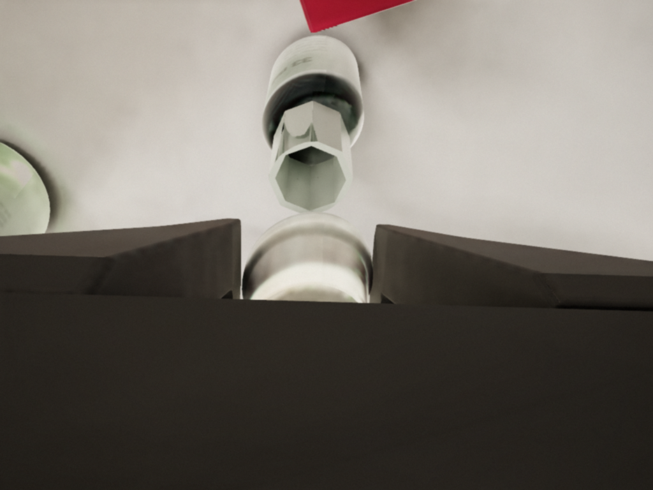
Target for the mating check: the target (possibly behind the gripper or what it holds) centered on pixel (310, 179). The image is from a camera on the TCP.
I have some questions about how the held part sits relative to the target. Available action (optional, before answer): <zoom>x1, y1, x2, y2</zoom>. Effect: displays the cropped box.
<zoom>180, 20, 500, 340</zoom>
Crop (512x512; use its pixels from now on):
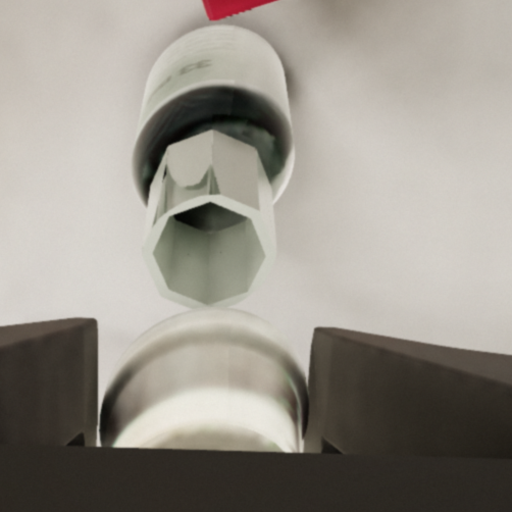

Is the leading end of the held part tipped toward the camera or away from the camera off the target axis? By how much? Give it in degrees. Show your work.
Leading end at (205, 396)
10 mm back along its center line: (203, 431)
If it were straight, that would be at (203, 447)
The difference has a component of 15.6 px toward the camera
At about 8.31 px/mm, that's 15.6 / 8.31 = 1.9 mm
Its back end leans asin(1.9 / 10) = 11° that way, so its leading end points away from the camera
So: away, 11°

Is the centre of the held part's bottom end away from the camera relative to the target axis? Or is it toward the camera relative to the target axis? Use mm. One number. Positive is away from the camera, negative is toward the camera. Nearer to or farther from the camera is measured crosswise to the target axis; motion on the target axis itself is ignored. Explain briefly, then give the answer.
Leading end at (205, 396), target at (209, 254)
Gap along the axis ≈ 30.8 mm
Pushed straight on, it lands at (208, 273)
Its miss has a component of 18.7 px away from the camera
Scale that way ≈ 7.01 px/mm
Offset = 18.7 / 7.01 = 2.7 mm
So: 2.7
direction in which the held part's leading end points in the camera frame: [-0.01, -0.32, 0.95]
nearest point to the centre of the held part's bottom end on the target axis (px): (206, 375)
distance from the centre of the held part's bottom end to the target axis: 2.7 mm
